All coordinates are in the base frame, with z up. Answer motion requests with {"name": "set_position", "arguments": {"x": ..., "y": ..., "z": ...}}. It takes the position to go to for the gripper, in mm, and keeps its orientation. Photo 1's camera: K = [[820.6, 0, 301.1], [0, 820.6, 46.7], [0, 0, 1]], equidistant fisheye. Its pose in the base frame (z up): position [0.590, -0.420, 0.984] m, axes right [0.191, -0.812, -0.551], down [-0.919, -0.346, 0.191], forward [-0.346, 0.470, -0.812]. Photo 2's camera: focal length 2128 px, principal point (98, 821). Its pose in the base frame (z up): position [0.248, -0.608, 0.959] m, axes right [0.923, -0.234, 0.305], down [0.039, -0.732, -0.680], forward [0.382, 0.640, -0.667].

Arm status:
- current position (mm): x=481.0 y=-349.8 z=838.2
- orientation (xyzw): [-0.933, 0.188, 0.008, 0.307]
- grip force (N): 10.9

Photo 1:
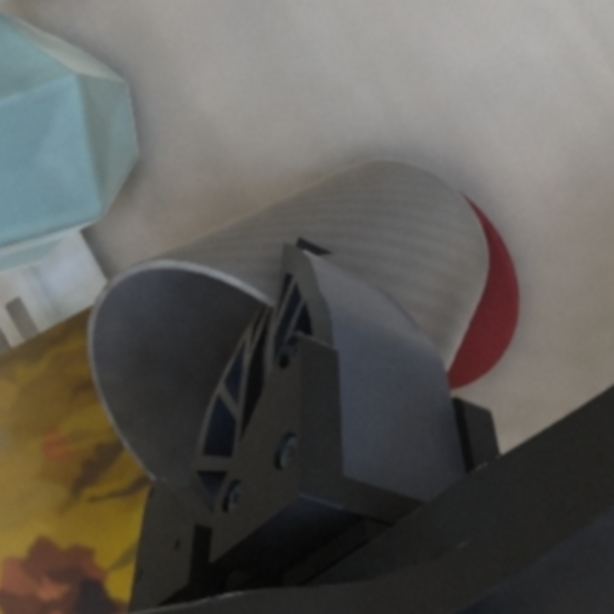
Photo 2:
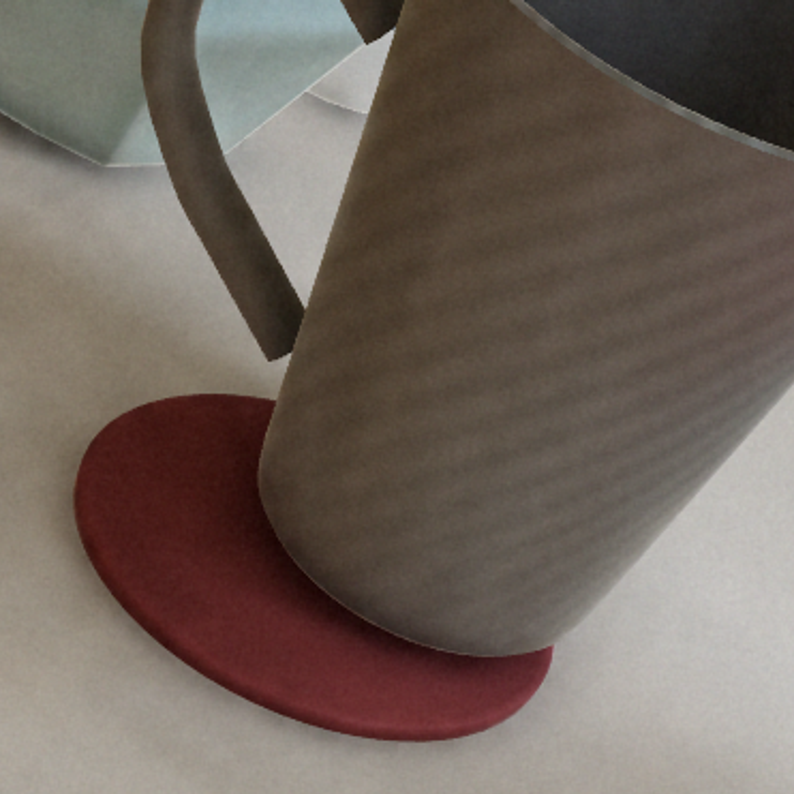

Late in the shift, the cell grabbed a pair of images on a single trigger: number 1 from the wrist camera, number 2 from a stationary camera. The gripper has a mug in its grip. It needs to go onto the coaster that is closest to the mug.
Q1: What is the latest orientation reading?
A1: [-0.933, 0.188, 0.008, 0.307]
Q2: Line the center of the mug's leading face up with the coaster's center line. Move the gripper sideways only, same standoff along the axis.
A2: {"name": "set_position", "arguments": {"x": 461.8, "y": -351.9, "z": 838.2}}
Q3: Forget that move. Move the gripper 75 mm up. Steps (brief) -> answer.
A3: Now at x=481.0 y=-349.8 z=838.2
Move by x=0.0 y=0.0 z=75.0
x: 481.0 + 0.0 = 481.0
y: -349.8 + 0.0 = -349.8
z: 838.2 + 75.0 = 913.2
Final answer: {"name": "set_position", "arguments": {"x": 481.0, "y": -349.8, "z": 913.2}}
